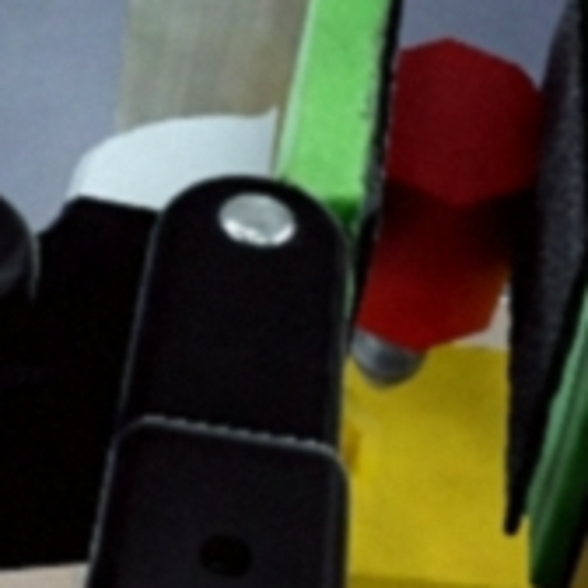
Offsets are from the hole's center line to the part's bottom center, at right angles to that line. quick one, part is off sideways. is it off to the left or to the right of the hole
to the right
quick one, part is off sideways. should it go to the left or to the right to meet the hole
to the left
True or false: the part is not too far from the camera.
False
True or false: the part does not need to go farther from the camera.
True
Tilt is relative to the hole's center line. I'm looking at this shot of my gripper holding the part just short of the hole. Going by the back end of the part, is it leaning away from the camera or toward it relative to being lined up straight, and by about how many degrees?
Away from the camera, 4°
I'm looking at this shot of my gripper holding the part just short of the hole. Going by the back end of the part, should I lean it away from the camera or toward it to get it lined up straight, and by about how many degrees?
Toward the camera, 4°
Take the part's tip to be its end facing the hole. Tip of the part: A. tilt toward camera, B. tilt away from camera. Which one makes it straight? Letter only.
B
